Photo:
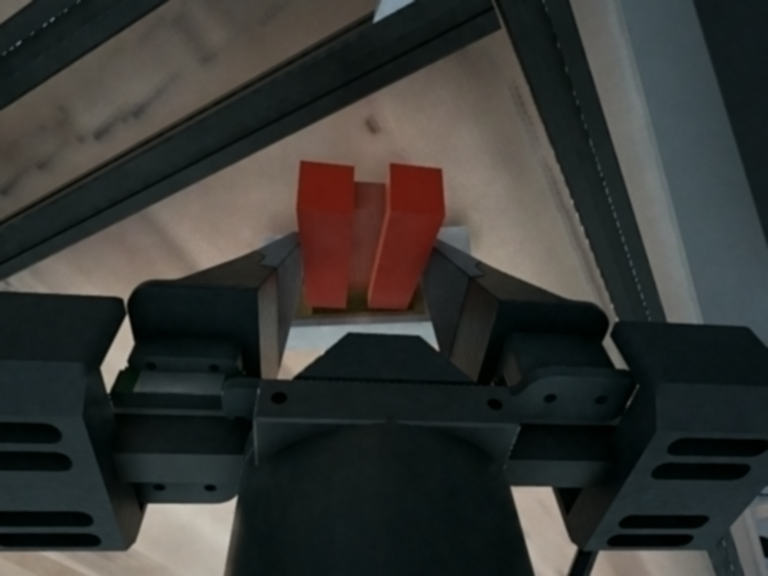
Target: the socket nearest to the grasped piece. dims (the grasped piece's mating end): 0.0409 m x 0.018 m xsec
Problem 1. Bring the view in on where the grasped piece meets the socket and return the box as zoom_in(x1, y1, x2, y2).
zoom_in(240, 110, 500, 370)
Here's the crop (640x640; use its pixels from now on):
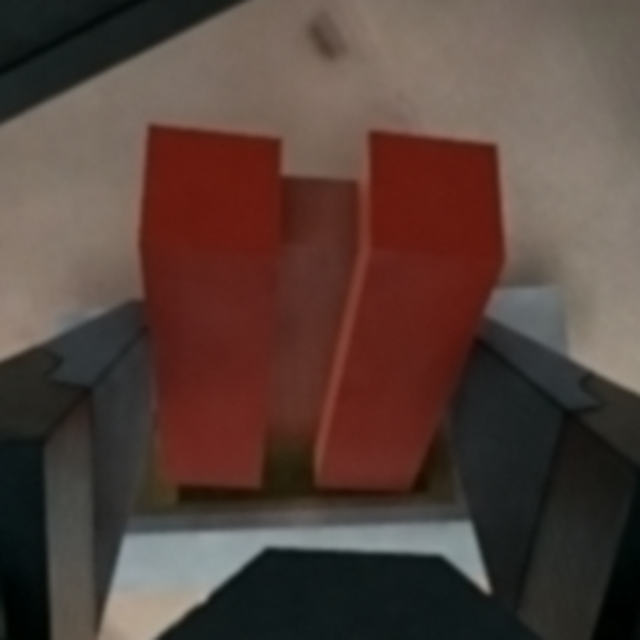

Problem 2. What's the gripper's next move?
Tilt the grasped piece's back end 11 deg left and 3 deg farther from the camera, pivoting on its leading end. Move the grasped piece 2 mm farther from the camera. Then slide it straight in.

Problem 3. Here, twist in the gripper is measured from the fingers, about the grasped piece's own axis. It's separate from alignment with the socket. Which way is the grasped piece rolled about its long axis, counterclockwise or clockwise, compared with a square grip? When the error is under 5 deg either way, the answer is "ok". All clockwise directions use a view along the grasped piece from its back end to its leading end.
ok
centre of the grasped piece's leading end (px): (287, 439)
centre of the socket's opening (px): (289, 437)
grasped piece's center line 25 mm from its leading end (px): (299, 362)
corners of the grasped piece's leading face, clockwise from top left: (169, 386), (405, 398), (408, 494), (163, 483)
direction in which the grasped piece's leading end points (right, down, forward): [-0.11, 0.46, 0.88]
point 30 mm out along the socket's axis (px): (264, 342)
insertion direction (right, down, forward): [0.08, 0.47, 0.88]
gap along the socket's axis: 3 mm
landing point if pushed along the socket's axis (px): (290, 449)
